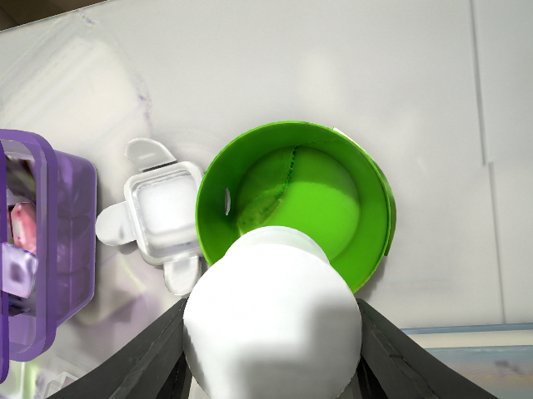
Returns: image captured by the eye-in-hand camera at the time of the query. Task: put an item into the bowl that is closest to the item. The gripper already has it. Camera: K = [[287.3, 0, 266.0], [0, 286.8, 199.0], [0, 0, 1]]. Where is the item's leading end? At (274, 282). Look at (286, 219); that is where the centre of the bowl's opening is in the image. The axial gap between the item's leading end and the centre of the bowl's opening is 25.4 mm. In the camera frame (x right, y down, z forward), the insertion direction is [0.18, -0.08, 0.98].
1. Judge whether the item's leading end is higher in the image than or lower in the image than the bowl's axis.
lower
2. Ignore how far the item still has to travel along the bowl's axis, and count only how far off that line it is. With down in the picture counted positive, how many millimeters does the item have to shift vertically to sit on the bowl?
-23.4 mm
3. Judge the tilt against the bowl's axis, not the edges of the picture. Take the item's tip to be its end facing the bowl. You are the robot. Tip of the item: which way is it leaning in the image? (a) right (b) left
b
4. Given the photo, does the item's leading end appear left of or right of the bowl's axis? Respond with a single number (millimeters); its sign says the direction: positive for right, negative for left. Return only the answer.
-2.0
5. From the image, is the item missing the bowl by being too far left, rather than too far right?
Yes
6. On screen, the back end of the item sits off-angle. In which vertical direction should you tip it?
Down
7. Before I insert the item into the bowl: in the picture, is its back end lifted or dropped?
Lifted
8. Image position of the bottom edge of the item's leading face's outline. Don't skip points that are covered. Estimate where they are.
(274, 339)
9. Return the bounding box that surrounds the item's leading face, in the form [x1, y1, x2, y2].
[218, 225, 332, 338]
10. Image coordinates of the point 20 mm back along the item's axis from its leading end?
(273, 299)
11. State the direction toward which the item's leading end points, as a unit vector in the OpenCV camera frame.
[0.05, -0.02, 1.00]
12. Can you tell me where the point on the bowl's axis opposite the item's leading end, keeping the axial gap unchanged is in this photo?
(279, 228)
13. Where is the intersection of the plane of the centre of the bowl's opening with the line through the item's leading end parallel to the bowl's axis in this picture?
(282, 264)
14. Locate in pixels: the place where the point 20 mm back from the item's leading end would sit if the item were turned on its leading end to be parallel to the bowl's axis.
(266, 302)
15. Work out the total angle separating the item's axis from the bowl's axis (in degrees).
8
